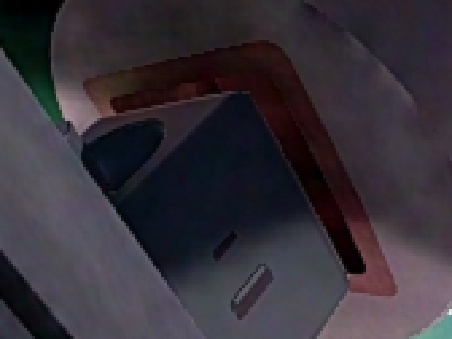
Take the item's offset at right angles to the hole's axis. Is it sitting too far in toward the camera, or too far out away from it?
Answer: Too far out away from it
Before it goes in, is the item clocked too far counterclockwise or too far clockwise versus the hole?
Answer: counterclockwise
